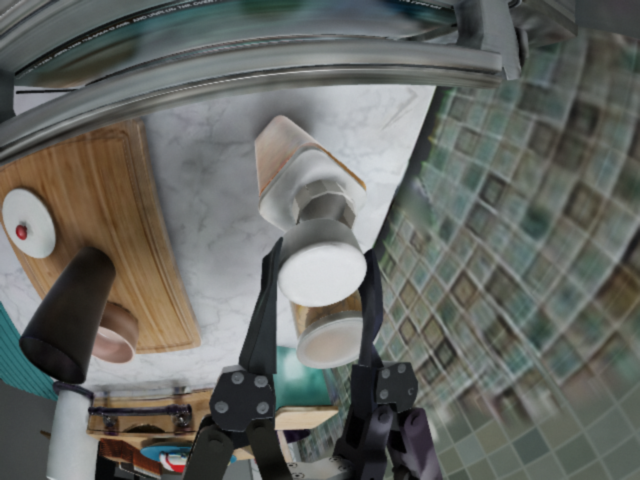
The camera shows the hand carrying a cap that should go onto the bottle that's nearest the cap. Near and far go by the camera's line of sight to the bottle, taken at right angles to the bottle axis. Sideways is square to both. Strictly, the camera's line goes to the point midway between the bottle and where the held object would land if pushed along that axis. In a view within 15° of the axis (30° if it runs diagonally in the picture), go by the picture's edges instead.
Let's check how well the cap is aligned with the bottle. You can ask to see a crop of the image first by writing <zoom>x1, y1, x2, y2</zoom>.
<zoom>200, 140, 390, 330</zoom>
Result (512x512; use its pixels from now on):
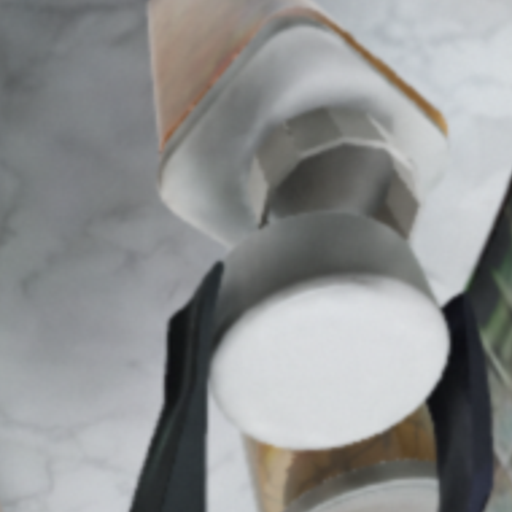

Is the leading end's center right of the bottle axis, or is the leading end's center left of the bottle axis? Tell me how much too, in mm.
12.9 mm left

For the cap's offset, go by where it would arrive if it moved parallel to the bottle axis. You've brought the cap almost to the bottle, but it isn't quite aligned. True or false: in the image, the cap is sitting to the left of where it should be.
True
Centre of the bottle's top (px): (344, 216)
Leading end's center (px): (312, 301)
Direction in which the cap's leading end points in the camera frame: [-0.19, -0.61, 0.77]
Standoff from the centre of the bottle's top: 23.1 mm
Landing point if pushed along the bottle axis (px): (288, 237)
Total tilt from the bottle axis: 4.7°
